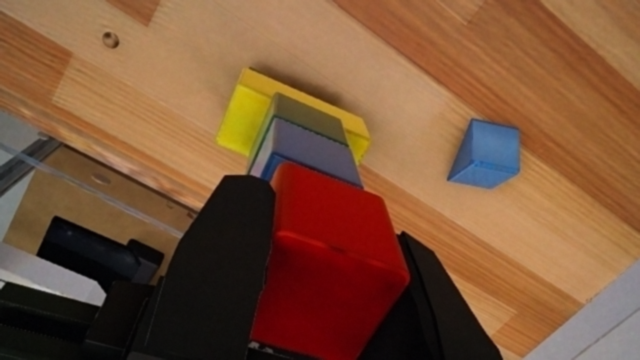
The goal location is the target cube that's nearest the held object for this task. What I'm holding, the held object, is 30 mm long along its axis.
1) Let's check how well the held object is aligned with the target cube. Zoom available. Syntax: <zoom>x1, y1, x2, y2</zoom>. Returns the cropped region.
<zoom>110, 0, 440, 330</zoom>
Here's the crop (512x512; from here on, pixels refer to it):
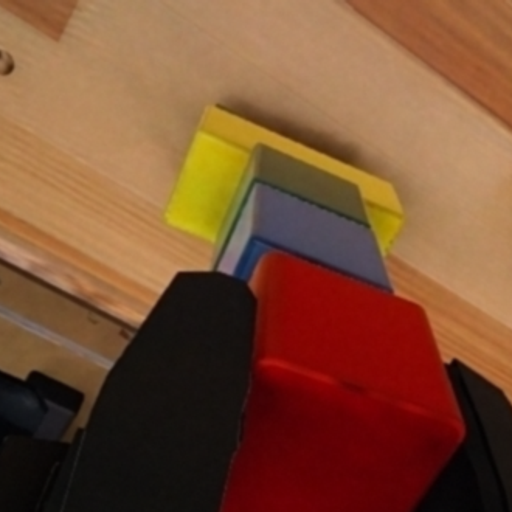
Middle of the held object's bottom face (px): (314, 346)
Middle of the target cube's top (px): (293, 328)
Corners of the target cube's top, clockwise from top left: (250, 233), (398, 292), (331, 410), (192, 362)
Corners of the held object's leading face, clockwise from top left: (265, 243), (432, 307), (356, 434), (202, 384)
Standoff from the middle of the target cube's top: 12.7 mm
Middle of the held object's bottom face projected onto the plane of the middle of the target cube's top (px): (311, 309)
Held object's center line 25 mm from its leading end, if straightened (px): (322, 445)

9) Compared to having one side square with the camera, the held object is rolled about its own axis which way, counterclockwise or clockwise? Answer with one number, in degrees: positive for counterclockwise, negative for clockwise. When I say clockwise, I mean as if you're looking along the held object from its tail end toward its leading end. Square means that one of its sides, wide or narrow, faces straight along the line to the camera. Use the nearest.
-27

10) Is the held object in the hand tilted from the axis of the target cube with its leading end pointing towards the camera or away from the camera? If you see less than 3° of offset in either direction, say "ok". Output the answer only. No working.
ok

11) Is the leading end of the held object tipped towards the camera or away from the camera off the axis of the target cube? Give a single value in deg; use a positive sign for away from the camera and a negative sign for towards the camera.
-1

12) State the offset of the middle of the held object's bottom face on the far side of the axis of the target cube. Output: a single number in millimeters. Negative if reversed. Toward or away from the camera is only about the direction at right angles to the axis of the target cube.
-3.7

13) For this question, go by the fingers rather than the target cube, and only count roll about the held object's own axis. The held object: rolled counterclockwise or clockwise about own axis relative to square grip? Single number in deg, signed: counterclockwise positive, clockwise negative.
1

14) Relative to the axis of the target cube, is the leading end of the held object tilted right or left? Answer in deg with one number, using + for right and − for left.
0
